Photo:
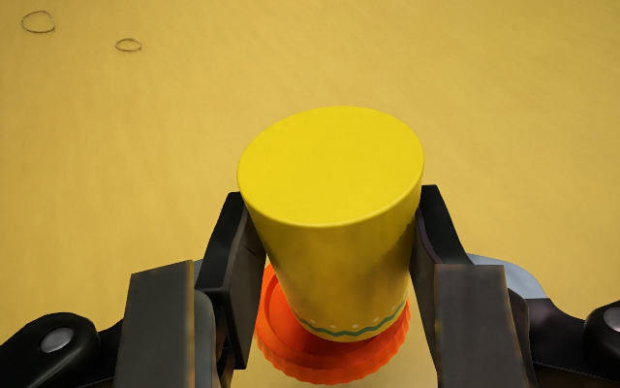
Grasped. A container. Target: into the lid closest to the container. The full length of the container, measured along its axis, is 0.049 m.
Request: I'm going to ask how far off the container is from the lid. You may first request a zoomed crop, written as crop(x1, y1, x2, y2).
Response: crop(110, 50, 440, 380)
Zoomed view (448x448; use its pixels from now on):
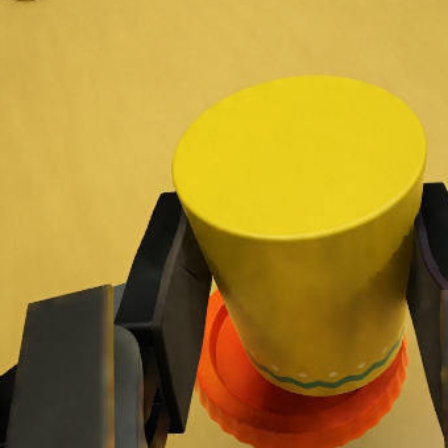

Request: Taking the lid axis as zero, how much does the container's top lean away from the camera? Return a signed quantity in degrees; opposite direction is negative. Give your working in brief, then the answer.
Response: If it were straight, the container would be seen about 36° from end-on
It's seen about 36° from end-on
Its top leans 36 - 36 = 0°
Answer: 0

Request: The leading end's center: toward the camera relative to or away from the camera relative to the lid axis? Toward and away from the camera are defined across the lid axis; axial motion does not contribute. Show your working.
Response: Leading end at [322, 324], lid at [295, 333]
Gap along the axis ≈ 7.6 mm
Pushed straight in, it lands at [324, 344]
Its miss has a component of 14.0 px toward the camera
Scale that way ≈ 3.79 px/mm
Offset = 14.0 / 3.79 = 3.7 mm
Answer: toward

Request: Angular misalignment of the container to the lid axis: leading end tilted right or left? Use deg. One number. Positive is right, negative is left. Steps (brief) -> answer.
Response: Leading end at [322, 324]
30 mm back along its center line: [307, 226]
If it were straight, that would be at [312, 226]
The difference has a component of 4.5 px left
At about 5.48 px/mm, that's 4.5 / 5.48 = 0.8 mm
Its top leans asin(0.8 / 30) = 2° that way, so its leading end points right
Answer: 2
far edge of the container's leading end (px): [313, 263]
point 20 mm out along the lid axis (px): [287, 276]
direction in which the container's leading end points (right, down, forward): [0.14, 0.73, 0.67]
